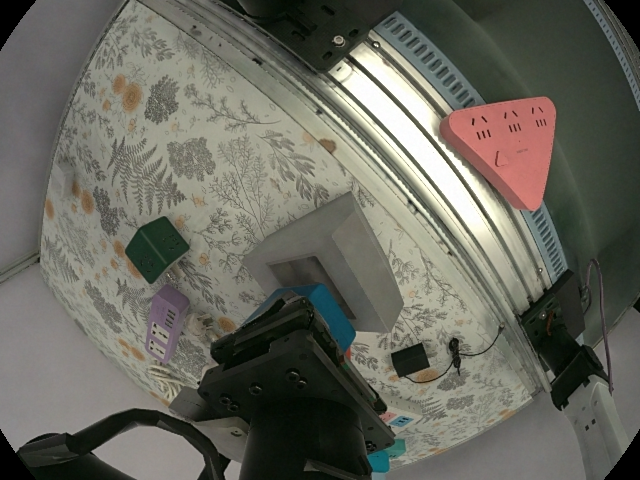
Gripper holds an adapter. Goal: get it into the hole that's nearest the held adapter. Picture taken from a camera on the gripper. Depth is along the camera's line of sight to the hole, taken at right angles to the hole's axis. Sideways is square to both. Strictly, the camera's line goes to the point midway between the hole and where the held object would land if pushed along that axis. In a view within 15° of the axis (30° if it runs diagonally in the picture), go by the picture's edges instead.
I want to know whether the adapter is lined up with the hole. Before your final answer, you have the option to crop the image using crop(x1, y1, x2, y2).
crop(260, 220, 420, 380)
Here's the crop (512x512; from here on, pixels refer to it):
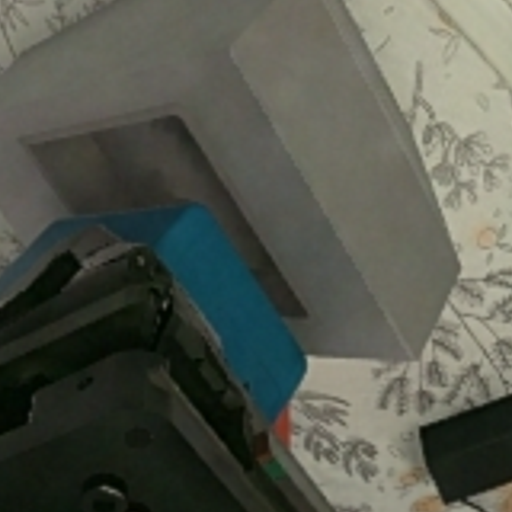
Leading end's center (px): (183, 286)
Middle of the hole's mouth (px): (161, 229)
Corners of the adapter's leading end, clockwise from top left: (65, 215), (205, 198), (313, 359), (166, 351)
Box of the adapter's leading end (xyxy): [65, 198, 313, 359]
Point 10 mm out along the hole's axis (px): (139, 255)
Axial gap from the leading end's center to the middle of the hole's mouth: 0.0014 m
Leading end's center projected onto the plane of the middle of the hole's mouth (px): (186, 282)
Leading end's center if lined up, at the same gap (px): (158, 233)

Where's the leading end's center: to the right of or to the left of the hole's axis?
Right

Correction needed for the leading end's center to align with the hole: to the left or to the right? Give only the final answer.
Left

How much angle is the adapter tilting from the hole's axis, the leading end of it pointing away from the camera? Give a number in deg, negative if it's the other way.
1

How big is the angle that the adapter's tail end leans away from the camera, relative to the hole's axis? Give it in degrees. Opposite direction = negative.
-1

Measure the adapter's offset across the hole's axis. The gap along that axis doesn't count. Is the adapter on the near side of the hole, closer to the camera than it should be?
No

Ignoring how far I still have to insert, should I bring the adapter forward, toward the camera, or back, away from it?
I should bring it forward.
